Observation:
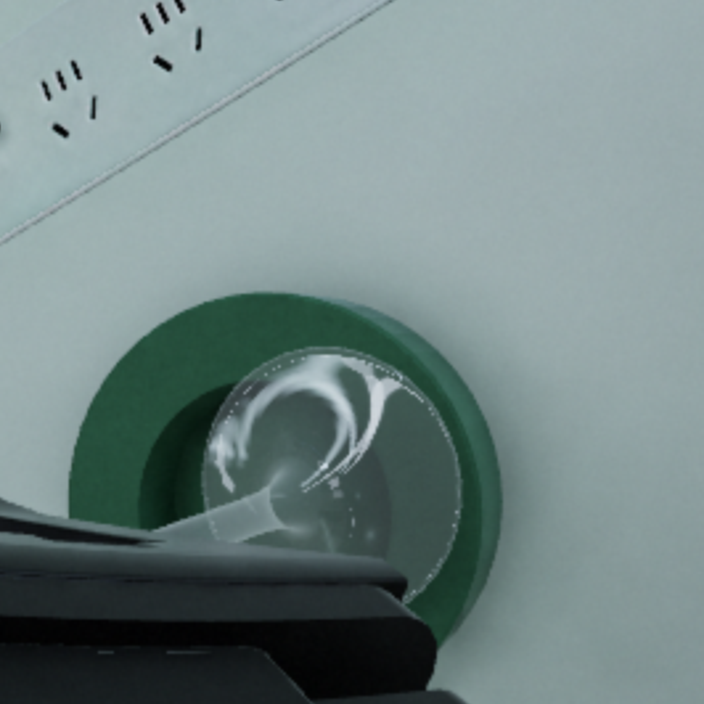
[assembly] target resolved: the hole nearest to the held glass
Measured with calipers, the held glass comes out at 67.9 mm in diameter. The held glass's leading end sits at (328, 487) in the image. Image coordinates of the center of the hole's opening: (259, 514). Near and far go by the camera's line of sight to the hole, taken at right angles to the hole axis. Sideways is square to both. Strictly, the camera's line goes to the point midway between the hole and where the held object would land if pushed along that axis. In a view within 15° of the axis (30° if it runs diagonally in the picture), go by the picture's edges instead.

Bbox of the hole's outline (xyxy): [138, 379, 391, 644]
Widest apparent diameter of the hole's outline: 267 px
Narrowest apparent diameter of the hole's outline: 250 px
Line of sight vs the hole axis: 24°
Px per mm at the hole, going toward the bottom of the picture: 3.6
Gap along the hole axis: 25.7 mm
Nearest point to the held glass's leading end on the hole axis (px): (219, 528)
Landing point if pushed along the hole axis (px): (361, 475)
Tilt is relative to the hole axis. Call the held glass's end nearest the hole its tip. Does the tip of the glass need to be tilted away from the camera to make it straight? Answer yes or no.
yes
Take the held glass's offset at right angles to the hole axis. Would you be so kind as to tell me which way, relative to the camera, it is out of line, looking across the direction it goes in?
Toward the camera
